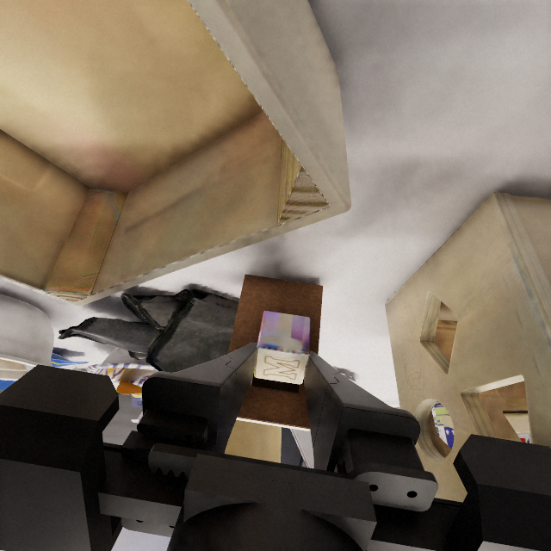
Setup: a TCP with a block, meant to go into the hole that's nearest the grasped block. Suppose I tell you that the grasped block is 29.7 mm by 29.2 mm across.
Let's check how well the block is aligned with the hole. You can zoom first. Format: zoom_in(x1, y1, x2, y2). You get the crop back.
zoom_in(220, 290, 330, 400)
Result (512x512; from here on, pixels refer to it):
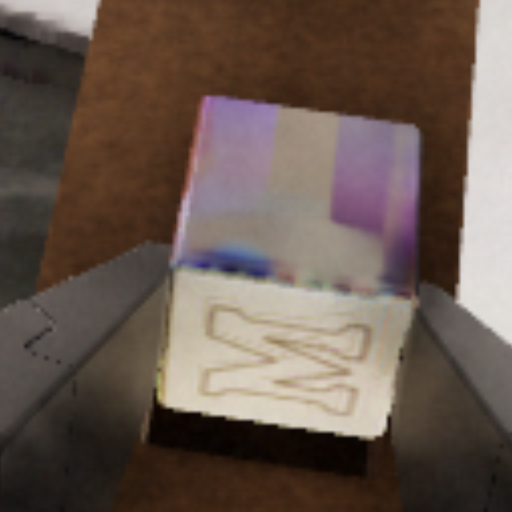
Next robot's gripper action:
Tilt the block's rear end 3° left and 22° down in the image, pivoting on its leading end. Then push it straight in.
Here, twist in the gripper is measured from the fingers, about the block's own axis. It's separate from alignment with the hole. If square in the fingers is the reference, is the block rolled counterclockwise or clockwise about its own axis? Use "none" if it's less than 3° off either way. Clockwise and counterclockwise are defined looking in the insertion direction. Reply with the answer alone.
none
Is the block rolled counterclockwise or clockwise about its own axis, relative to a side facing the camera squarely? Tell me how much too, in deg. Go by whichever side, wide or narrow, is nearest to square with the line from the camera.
4° counterclockwise
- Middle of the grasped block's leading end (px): (278, 332)
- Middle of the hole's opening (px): (274, 343)
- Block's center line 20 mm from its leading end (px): (295, 240)
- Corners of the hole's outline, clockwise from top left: (178, 217), (399, 250), (377, 480), (139, 443)
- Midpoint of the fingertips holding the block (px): (304, 290)
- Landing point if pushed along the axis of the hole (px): (275, 344)
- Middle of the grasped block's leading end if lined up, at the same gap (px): (277, 331)
